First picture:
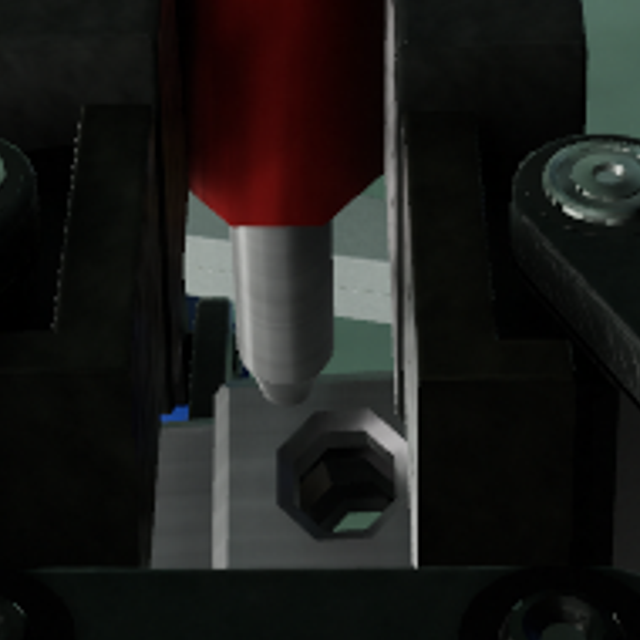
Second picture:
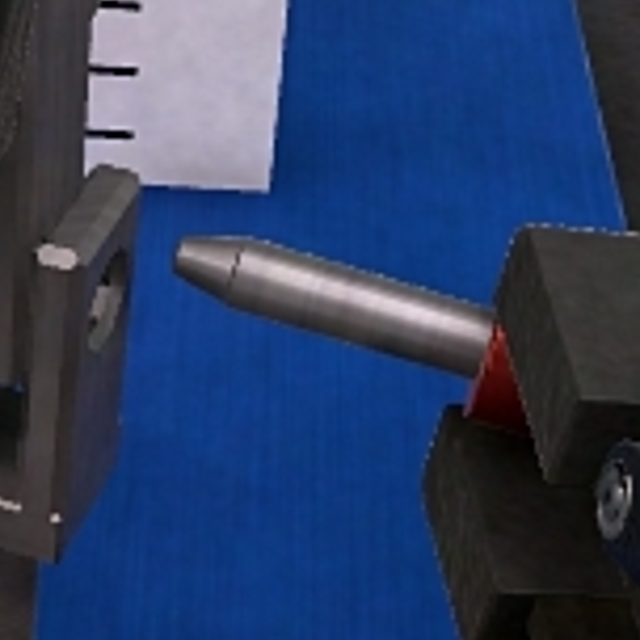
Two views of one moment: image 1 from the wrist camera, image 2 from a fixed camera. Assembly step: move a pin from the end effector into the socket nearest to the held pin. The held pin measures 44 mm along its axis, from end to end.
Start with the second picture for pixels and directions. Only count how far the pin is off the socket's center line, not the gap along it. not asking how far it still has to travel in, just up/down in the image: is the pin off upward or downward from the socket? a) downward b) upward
b
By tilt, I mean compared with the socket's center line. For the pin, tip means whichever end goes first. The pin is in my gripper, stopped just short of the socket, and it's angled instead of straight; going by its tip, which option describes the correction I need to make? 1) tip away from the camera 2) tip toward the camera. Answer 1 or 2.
1
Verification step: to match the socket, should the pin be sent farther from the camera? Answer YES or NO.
NO
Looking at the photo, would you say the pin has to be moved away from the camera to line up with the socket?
No
